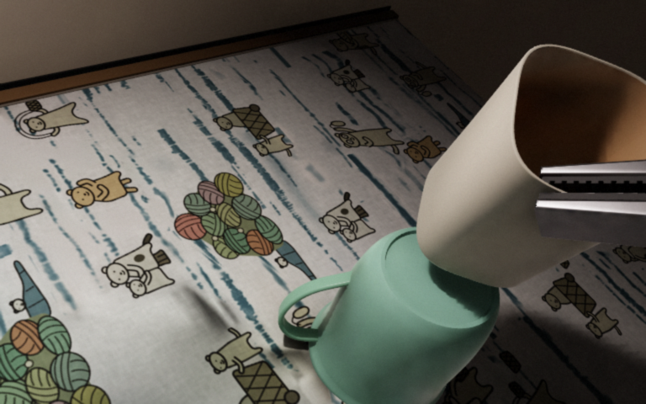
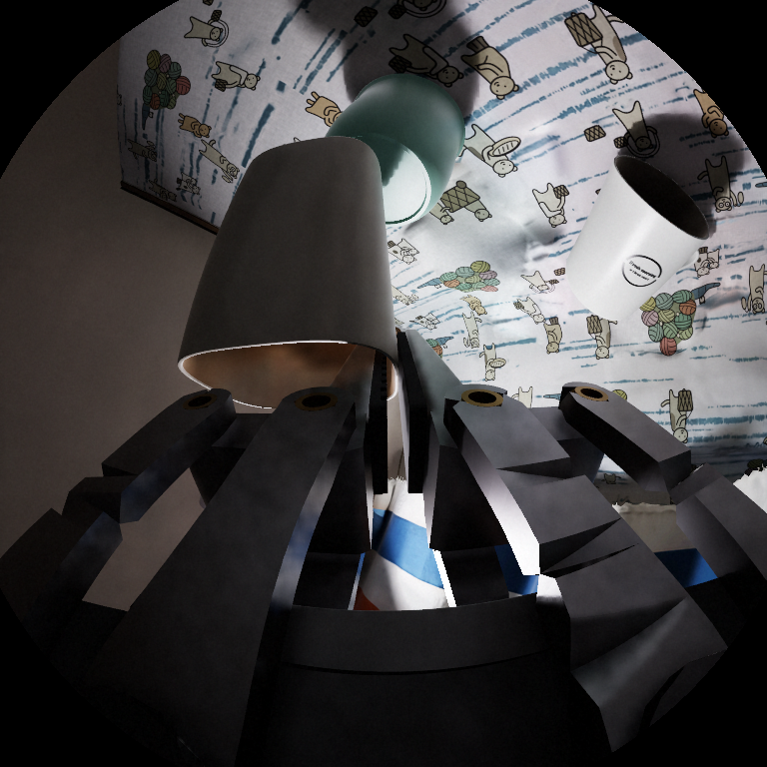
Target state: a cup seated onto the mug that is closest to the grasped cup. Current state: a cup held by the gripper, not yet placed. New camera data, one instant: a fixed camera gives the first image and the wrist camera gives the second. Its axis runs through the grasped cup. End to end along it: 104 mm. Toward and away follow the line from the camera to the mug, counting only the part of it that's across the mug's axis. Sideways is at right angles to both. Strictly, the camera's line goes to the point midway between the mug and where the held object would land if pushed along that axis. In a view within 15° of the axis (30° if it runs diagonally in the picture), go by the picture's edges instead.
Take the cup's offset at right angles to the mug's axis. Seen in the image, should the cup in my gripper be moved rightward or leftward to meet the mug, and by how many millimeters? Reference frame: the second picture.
Rightward, 24 mm
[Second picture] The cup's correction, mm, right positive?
24 mm
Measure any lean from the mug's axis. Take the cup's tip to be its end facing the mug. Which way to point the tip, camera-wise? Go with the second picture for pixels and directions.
Toward the camera.
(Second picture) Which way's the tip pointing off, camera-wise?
Away from the camera.
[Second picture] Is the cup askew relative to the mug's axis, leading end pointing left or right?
Left
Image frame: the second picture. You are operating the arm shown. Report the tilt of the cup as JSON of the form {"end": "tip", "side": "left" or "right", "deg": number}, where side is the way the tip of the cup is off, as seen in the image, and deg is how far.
{"end": "tip", "side": "left", "deg": 15}
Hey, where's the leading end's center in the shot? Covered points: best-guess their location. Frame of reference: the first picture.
[475, 223]
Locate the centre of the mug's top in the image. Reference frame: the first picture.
[441, 274]
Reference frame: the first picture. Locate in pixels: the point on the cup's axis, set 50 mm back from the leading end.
[524, 184]
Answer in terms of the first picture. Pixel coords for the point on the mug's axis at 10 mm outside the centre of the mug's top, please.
[449, 264]
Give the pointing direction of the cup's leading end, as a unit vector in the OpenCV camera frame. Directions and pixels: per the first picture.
[-0.24, 0.39, 0.89]
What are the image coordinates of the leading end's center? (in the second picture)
[317, 191]
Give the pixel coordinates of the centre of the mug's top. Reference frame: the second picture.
[373, 184]
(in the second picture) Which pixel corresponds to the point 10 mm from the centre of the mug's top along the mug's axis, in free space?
[368, 194]
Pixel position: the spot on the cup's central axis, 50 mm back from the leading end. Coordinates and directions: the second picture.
[306, 261]
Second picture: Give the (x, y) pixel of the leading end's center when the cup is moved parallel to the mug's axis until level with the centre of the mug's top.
[333, 169]
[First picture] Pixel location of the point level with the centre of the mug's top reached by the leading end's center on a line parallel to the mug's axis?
[456, 248]
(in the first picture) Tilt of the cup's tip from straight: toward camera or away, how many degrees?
Away, 16°
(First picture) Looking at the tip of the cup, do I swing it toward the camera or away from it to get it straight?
Toward
